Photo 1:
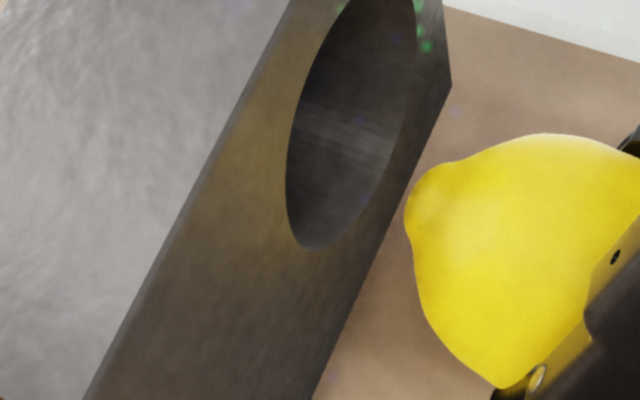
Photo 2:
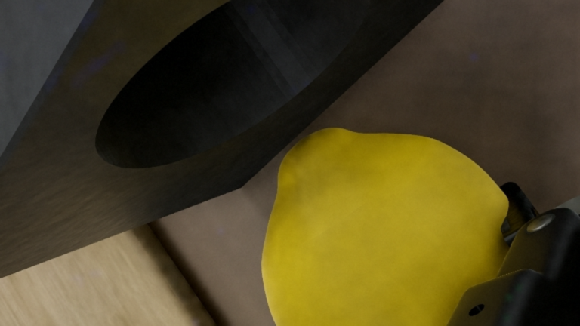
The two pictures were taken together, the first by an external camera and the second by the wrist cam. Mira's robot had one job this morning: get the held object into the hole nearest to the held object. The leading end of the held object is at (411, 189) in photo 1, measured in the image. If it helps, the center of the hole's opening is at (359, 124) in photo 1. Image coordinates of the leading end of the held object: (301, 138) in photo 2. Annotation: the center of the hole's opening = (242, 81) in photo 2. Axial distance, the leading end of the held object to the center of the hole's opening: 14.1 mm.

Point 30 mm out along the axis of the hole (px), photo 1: (481, 165)
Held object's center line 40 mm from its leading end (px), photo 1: (557, 273)
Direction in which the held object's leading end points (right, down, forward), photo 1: [-0.84, -0.51, 0.20]
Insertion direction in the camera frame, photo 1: [-0.86, -0.34, 0.37]
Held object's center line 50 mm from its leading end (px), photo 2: (418, 306)
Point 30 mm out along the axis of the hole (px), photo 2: (322, 195)
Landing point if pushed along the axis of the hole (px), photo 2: (268, 92)
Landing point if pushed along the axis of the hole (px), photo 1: (361, 170)

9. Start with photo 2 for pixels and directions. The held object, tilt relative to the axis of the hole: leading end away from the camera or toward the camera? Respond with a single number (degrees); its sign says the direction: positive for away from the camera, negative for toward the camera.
-14

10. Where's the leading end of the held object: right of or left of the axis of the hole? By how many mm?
Right, 3.4 mm

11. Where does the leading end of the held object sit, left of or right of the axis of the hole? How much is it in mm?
Right, 3.4 mm

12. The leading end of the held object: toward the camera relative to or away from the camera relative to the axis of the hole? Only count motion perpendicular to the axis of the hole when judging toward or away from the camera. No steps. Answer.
Away

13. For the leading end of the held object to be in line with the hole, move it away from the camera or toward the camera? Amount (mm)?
Toward, 16.8 mm
